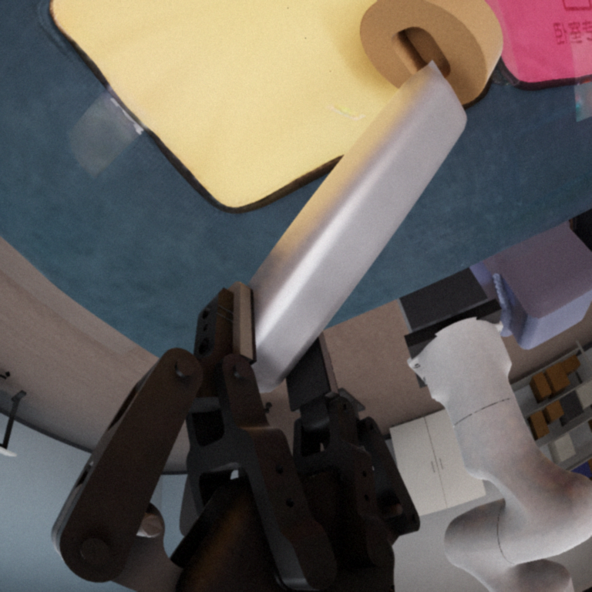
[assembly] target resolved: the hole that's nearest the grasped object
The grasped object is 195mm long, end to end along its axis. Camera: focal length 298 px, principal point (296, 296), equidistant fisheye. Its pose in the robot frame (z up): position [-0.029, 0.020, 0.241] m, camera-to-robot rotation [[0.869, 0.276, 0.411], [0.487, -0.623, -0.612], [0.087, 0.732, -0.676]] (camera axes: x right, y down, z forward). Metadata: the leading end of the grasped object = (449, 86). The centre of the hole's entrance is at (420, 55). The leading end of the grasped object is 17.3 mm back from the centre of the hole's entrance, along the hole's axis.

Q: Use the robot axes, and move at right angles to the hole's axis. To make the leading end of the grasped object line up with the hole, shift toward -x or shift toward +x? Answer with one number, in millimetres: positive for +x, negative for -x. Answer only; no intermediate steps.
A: -17

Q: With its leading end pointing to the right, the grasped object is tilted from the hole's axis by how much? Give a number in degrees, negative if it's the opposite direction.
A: 2

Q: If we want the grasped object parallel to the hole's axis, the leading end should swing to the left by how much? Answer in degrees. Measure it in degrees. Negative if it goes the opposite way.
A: 2

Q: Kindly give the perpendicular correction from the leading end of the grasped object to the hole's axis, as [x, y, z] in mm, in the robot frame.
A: [-17.3, -5.2, -16.1]

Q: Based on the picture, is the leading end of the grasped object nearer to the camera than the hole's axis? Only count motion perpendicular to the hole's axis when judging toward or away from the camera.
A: yes

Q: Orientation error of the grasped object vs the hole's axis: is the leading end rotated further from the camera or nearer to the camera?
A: nearer

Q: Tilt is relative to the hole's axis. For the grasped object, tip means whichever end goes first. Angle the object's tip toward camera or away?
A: away

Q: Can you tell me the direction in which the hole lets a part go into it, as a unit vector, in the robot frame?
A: [0.24, 0.82, -0.52]
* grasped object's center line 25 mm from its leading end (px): (429, 112)
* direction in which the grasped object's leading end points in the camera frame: [0.59, -0.80, -0.10]
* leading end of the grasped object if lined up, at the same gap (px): (408, 69)
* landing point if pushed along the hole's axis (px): (459, 70)
